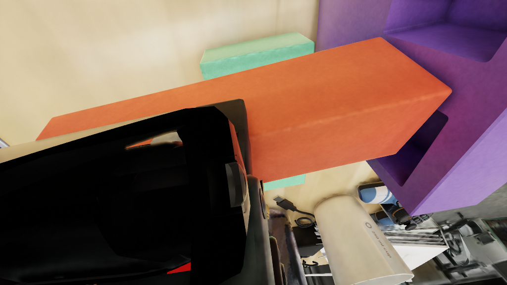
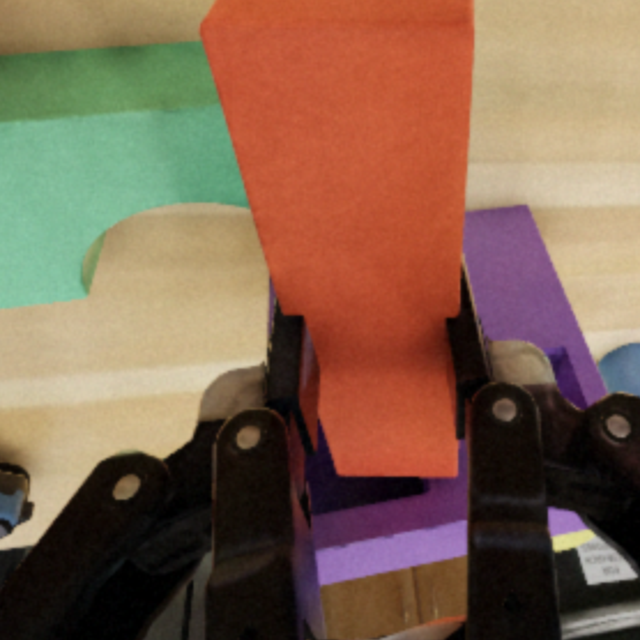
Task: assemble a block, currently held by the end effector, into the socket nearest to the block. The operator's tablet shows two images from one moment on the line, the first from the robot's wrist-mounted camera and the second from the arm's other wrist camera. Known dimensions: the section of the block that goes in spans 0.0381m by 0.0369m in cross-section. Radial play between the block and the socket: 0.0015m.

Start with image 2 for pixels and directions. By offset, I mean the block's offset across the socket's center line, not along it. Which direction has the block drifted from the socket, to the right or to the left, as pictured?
It has drifted to the right.
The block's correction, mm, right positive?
-14.5 mm
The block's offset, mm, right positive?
14.5 mm
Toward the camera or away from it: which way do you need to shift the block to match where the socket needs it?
Toward
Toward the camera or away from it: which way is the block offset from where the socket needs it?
Away
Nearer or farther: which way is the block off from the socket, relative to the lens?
Farther
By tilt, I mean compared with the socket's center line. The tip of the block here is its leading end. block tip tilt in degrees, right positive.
2
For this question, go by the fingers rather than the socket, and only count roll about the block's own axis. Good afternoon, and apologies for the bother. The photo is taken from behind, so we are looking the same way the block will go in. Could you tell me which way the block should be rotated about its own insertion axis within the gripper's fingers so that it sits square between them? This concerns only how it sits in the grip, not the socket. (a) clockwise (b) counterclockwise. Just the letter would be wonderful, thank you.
b
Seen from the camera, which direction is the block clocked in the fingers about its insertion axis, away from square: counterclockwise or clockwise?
clockwise
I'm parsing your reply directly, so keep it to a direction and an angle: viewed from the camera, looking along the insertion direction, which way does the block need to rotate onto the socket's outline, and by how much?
counterclockwise 12°
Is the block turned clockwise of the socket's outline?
Yes.
